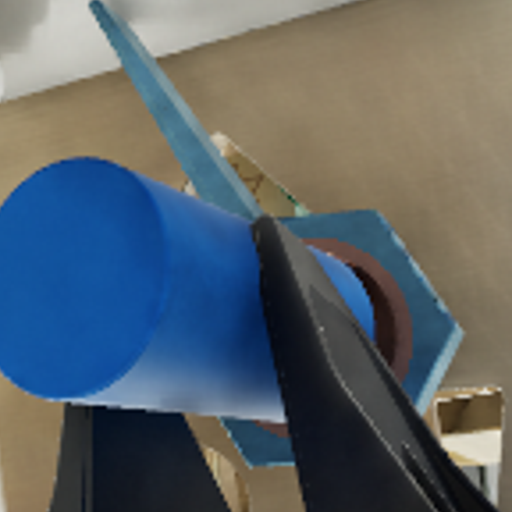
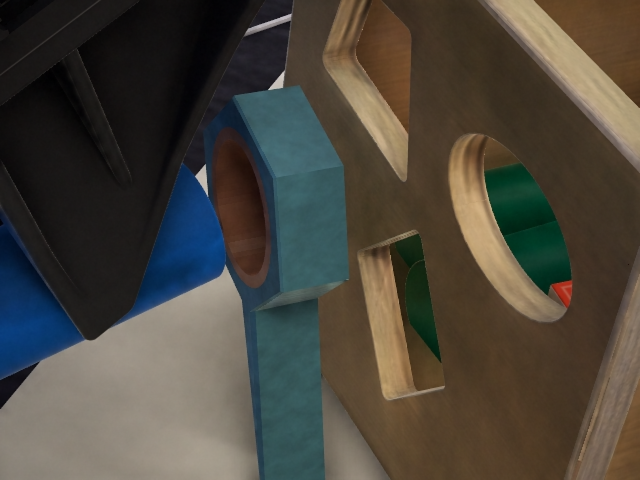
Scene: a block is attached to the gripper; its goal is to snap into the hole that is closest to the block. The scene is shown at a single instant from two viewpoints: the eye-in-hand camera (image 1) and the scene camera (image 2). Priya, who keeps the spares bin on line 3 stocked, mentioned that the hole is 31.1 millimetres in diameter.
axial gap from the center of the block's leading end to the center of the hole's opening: 11.6 mm
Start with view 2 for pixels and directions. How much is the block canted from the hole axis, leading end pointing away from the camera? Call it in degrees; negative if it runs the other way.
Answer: 5
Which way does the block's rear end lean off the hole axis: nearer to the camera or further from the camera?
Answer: nearer
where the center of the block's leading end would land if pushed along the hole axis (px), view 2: (240, 207)
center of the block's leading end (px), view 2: (191, 216)
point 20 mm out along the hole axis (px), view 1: (282, 332)
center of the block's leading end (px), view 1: (295, 335)
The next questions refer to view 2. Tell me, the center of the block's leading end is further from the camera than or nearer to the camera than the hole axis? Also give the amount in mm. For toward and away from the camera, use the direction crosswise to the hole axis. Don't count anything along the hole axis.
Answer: 0.0 mm
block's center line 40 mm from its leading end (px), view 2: (29, 288)
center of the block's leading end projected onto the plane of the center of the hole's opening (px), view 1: (310, 338)
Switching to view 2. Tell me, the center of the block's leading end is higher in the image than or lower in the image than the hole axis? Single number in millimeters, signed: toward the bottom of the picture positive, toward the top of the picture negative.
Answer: 0.0
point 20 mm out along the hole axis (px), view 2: (155, 223)
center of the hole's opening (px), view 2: (240, 207)
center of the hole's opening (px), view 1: (310, 338)
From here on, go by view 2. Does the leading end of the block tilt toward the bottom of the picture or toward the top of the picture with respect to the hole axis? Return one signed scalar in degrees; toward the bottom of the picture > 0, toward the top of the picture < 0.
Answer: -13
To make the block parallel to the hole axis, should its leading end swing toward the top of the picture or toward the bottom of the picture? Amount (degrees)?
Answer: down, 13 deg
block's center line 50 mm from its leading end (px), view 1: (116, 289)
